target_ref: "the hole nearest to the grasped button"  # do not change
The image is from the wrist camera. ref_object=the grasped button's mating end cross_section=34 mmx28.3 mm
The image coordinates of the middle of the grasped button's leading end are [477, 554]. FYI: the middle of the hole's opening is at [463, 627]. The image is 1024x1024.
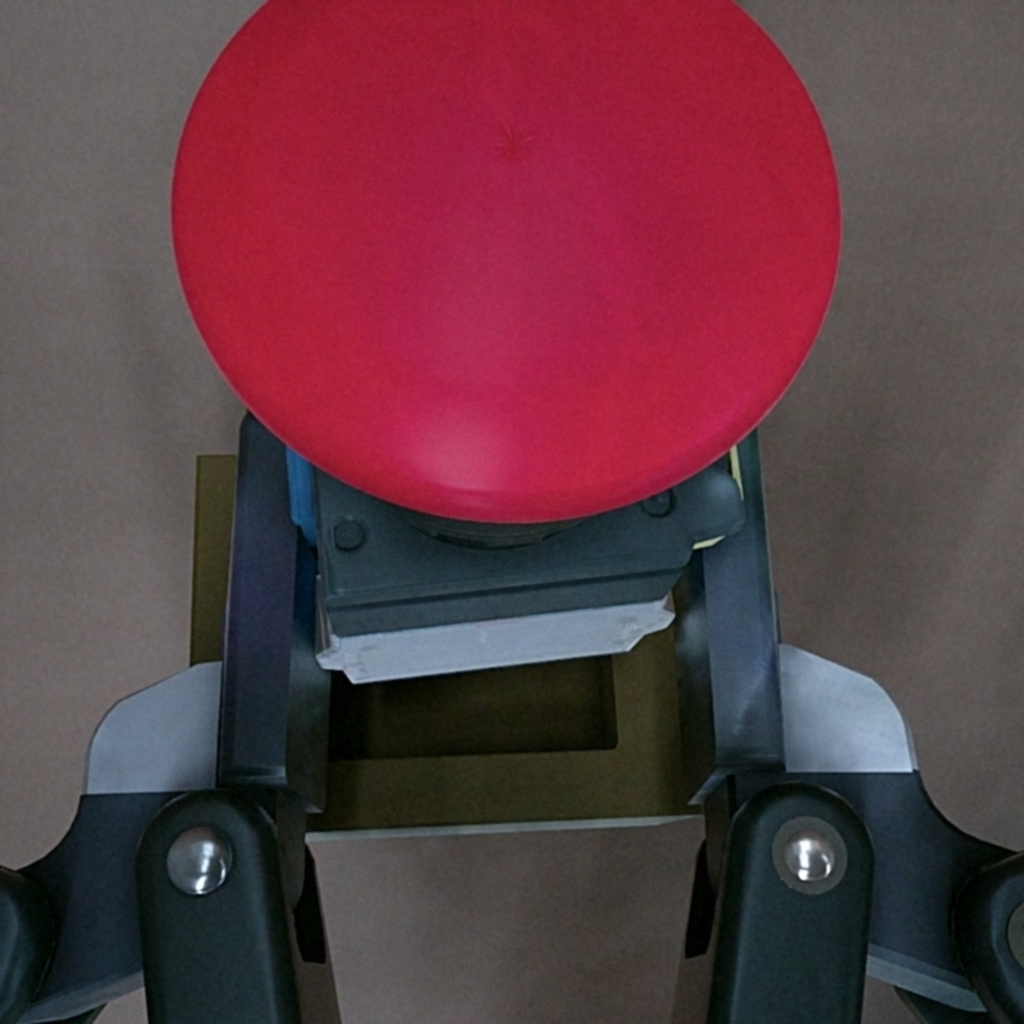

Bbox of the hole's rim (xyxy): [313, 504, 618, 761]
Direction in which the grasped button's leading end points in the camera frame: [-0.05, 0.31, 0.95]
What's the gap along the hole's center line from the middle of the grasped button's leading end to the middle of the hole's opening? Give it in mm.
Unclear from nearly end-on: roughly 9 to 26 mm. A side view would help.
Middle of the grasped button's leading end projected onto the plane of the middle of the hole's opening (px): [470, 584]
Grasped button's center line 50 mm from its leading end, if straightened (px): [516, 387]
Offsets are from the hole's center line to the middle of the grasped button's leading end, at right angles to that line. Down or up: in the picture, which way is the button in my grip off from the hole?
up
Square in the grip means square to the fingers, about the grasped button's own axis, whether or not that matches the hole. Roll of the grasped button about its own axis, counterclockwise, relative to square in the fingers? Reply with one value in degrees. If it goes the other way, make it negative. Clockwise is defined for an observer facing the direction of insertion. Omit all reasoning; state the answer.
+7
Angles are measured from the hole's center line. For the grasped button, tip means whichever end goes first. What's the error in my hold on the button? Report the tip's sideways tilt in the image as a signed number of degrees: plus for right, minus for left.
2°
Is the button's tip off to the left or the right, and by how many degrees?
The right, 2°
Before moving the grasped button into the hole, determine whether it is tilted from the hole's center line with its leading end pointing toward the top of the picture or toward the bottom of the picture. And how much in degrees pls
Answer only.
Down, 1°
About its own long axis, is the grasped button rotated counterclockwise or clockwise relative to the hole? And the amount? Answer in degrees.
Counterclockwise, 5°
